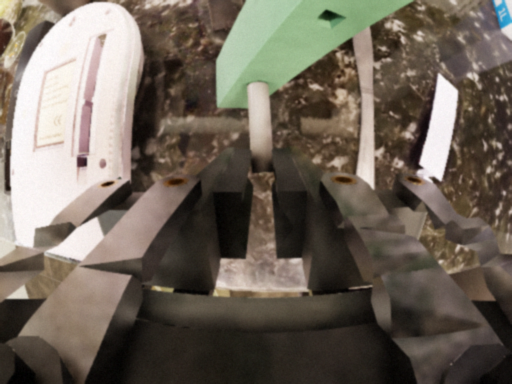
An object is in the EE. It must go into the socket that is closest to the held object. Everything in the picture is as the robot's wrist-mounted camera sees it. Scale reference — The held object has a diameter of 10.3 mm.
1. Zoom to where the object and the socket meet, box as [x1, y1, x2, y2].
[190, 60, 330, 200]
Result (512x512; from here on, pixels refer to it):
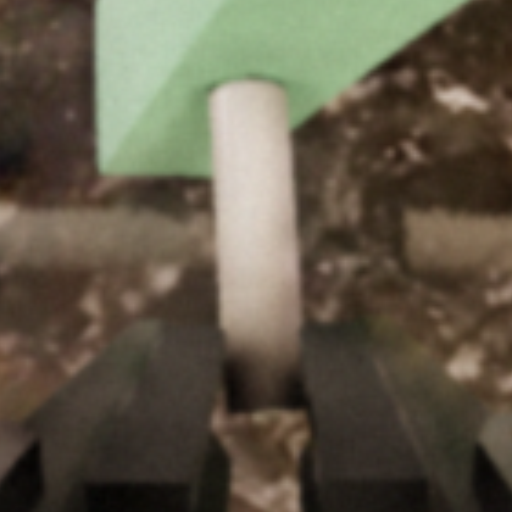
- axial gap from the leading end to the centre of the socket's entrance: 3 mm
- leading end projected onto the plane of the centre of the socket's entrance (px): (246, 69)
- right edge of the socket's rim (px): (286, 88)
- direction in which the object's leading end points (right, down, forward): [-0.05, -1.00, -0.07]

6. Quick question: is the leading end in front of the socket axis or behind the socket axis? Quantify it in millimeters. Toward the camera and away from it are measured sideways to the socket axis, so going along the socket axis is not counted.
in front, 7 mm

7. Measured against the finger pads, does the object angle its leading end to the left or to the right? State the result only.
left
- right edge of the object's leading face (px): (286, 88)
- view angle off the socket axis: 67°
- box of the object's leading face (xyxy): [209, 75, 286, 104]
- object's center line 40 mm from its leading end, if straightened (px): (265, 385)
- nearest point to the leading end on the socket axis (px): (248, 110)
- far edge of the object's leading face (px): (249, 104)
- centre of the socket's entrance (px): (246, 90)
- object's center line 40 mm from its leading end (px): (264, 385)
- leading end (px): (248, 90)
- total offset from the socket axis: 7 mm
